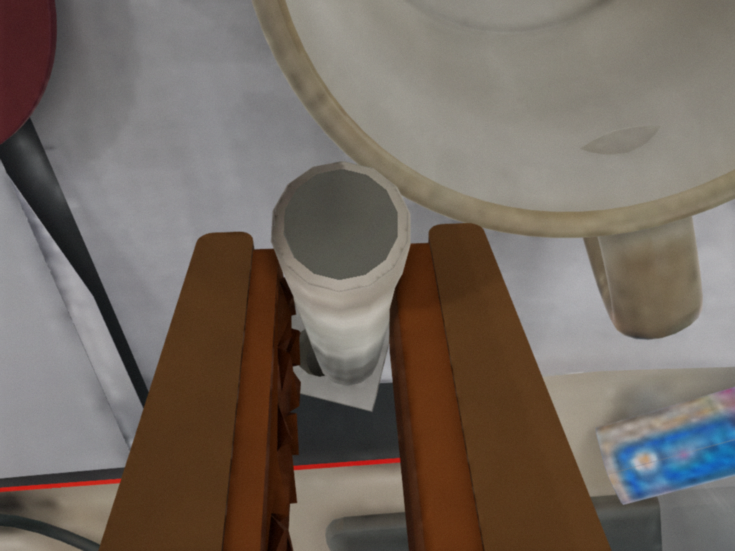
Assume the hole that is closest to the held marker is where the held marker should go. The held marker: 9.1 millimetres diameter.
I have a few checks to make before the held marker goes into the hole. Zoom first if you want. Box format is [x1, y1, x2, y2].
[250, 290, 420, 460]
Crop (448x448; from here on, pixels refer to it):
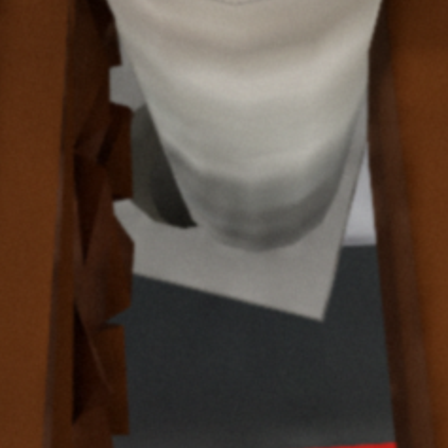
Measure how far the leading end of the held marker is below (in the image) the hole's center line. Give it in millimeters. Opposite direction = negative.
2.6
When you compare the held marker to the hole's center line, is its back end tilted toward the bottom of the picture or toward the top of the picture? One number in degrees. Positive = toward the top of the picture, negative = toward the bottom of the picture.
4.4
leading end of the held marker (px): (258, 172)
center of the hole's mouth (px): (186, 157)
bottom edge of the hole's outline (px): (185, 228)
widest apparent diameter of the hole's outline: 141 px
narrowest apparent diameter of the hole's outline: 137 px
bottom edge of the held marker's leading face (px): (258, 254)
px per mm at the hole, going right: 14.1
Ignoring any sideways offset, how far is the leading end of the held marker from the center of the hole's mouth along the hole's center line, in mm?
Hard to tell from nearly end-on: about 25 to 40 mm. A look from the side would help.
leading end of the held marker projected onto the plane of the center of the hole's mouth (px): (261, 193)
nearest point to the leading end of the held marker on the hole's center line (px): (164, 126)
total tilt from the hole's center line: 4.4°
